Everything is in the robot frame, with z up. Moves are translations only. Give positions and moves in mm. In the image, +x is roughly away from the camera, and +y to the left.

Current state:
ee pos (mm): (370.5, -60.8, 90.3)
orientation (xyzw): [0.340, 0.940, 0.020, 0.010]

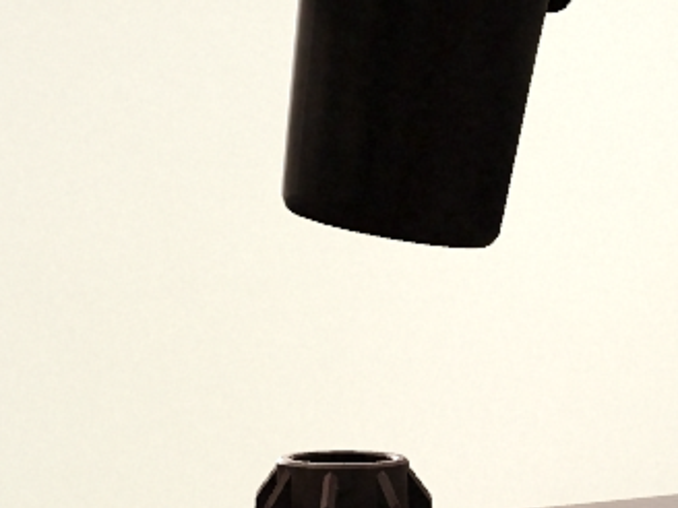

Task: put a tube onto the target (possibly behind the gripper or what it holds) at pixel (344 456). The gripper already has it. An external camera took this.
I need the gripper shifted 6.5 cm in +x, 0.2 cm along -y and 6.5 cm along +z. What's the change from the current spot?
(65.0, -2.0, 65.0)
